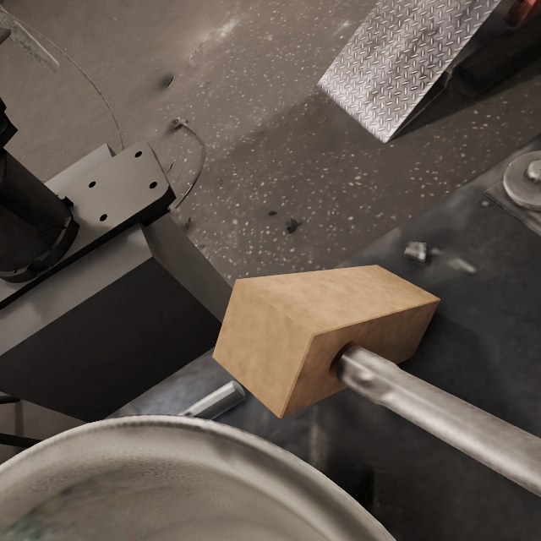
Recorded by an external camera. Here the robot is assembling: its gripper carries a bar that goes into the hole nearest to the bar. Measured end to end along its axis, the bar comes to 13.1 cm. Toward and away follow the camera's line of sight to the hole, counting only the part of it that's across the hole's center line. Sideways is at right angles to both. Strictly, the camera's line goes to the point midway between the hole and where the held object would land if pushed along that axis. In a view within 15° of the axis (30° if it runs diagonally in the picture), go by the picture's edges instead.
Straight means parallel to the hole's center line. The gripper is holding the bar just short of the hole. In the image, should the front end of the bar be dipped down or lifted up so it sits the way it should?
up

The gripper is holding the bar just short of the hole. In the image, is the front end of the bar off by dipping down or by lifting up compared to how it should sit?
down

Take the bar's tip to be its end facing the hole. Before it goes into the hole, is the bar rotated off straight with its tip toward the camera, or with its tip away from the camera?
It's rotated with its tip away from the camera.
